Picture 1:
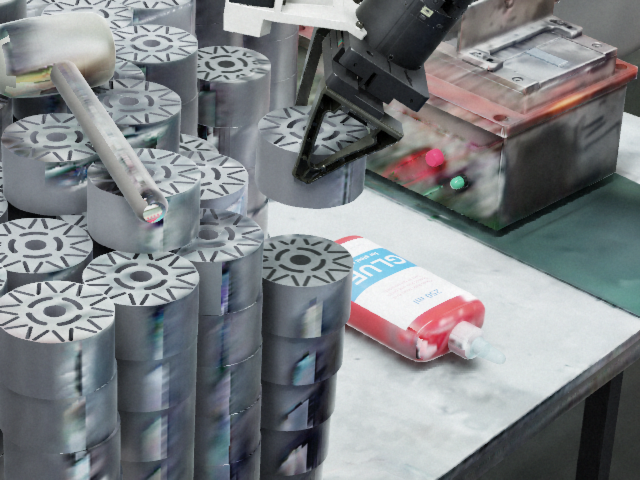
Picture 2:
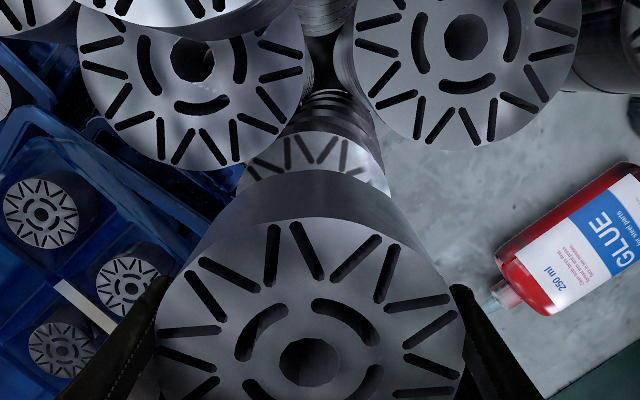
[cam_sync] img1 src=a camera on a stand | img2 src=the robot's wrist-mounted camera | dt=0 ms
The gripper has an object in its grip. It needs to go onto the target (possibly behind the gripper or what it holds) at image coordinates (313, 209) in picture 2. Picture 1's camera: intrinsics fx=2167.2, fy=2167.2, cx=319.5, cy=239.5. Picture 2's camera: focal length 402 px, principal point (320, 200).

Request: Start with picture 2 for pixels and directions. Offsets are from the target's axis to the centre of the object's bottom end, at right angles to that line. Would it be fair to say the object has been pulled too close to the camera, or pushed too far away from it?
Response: pushed

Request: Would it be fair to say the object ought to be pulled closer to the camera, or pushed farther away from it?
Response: pulled

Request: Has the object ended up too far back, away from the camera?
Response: Yes
